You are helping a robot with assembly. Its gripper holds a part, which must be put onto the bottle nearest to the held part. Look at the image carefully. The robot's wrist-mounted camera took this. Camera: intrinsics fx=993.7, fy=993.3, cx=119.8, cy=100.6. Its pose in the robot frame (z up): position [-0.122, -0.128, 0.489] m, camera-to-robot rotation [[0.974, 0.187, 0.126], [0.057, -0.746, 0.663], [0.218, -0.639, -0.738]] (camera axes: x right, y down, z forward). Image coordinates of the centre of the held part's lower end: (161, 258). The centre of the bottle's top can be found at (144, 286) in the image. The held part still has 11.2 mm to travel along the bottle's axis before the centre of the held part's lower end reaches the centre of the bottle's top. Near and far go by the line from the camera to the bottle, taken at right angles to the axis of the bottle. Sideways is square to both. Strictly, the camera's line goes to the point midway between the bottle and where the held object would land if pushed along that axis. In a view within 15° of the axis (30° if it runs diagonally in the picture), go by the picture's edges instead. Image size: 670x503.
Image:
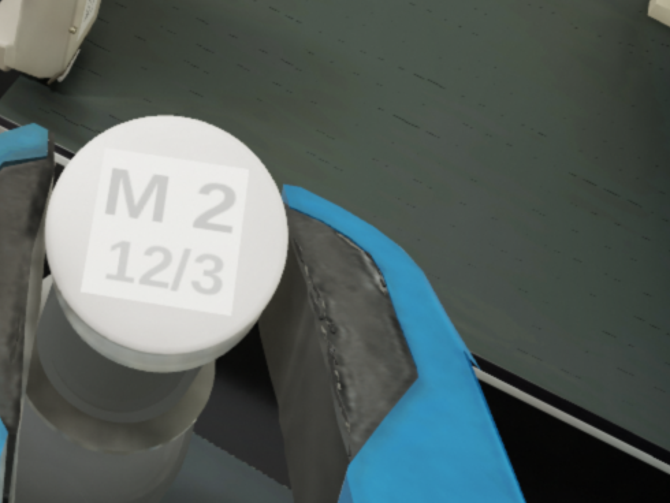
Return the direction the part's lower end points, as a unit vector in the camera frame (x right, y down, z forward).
[0.01, 0.32, 0.95]

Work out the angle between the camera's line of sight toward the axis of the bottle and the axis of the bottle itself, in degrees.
33.2°

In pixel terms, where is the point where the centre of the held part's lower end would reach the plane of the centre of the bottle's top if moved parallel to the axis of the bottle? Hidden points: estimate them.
(147, 287)

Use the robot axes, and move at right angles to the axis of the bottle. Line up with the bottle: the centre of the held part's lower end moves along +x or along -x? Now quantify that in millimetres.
-x, 1 mm

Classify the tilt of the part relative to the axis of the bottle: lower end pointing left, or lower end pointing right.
right

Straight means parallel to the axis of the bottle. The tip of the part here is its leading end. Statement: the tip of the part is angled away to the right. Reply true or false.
true

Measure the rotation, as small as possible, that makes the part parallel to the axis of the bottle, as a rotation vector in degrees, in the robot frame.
[-23, 11, 0]

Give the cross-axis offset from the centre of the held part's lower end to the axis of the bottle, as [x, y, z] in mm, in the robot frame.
[-0.6, 0.1, 0.0]

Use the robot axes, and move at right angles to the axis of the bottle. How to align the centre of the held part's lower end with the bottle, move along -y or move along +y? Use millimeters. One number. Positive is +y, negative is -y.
0

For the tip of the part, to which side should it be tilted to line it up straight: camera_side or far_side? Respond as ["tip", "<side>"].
["tip", "camera_side"]

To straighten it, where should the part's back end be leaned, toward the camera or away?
It should be leaned away from the camera.

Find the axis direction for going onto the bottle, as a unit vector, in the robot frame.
[0.00, 0.00, -1.00]
